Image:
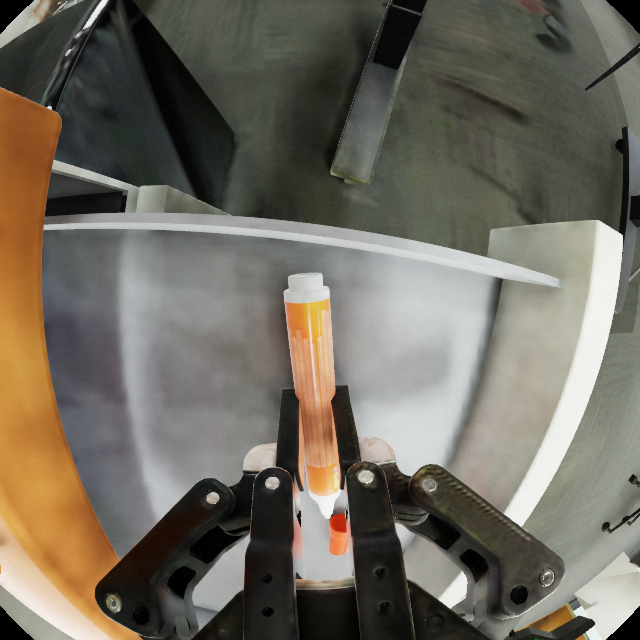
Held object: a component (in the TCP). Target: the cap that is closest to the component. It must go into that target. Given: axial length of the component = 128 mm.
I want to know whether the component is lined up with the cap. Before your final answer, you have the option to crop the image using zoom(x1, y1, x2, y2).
zoom(280, 440, 380, 540)
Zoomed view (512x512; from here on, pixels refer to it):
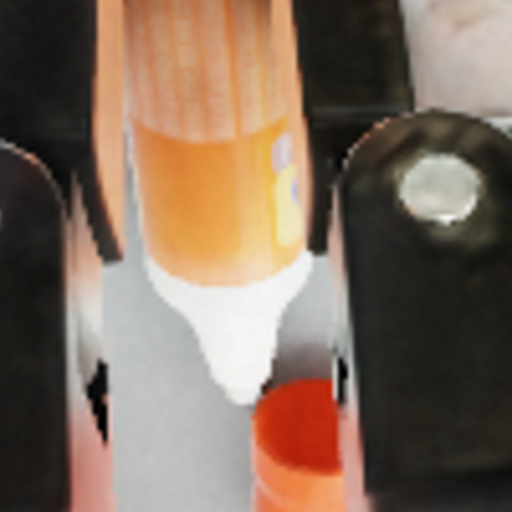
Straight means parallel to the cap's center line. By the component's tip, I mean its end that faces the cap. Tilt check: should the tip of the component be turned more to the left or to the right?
left
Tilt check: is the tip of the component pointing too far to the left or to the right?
right
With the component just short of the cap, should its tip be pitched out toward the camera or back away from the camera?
Out toward the camera
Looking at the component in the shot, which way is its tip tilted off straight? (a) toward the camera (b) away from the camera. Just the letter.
b
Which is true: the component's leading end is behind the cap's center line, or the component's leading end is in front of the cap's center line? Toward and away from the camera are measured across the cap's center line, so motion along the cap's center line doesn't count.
Behind
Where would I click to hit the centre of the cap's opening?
(319, 425)
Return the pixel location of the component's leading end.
(243, 394)
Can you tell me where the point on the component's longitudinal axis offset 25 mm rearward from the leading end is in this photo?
(228, 250)
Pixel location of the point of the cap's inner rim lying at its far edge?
(324, 383)
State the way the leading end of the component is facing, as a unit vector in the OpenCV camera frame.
[0.07, 0.96, 0.27]
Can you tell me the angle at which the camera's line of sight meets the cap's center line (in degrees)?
39
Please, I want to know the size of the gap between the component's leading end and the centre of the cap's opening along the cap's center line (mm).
2
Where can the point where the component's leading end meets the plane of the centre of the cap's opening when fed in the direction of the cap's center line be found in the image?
(242, 404)
